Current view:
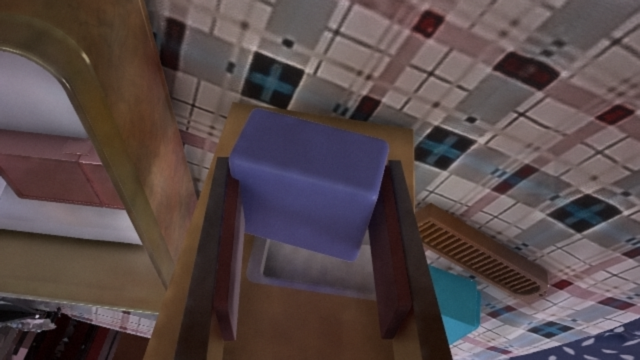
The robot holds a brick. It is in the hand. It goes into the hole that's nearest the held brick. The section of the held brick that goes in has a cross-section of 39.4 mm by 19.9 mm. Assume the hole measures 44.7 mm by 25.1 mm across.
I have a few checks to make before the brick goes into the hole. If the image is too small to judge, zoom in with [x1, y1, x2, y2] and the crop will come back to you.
[120, 10, 470, 360]
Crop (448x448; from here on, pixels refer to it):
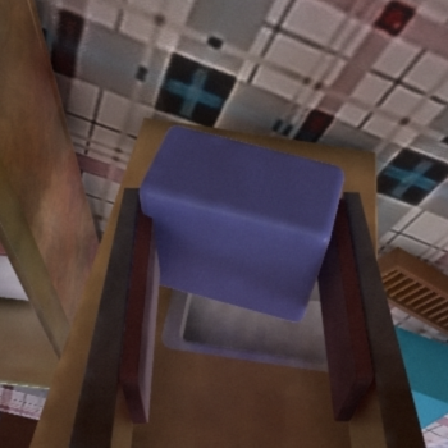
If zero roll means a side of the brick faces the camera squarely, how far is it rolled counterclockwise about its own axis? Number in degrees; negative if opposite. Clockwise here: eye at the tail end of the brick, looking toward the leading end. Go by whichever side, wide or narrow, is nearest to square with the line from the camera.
-11
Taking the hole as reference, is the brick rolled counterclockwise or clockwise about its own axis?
Clockwise
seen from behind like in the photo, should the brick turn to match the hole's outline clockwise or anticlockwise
anticlockwise
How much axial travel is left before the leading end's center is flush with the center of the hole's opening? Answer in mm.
18.1 mm
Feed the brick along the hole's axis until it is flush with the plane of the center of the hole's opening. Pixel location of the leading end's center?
(231, 306)
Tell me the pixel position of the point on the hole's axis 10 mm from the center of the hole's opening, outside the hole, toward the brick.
(268, 294)
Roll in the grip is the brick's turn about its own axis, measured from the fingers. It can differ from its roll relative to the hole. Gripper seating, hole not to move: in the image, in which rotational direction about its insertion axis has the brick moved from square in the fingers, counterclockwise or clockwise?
Clockwise
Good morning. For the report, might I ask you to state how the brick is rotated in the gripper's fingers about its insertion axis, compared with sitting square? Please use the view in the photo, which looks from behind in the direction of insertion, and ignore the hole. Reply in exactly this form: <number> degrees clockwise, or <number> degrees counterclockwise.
17 degrees clockwise
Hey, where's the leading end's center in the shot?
(236, 272)
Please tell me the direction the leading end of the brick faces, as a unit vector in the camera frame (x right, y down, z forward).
[-0.07, 0.56, 0.82]
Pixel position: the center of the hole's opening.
(264, 311)
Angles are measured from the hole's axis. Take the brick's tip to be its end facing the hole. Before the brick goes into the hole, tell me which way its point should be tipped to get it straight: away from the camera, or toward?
Toward
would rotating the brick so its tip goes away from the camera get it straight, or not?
no
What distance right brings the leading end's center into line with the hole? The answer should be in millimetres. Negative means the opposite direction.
9.4
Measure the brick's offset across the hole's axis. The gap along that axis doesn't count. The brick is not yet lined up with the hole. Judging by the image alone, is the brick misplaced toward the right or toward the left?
Toward the left
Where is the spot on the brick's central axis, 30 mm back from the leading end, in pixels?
(242, 205)
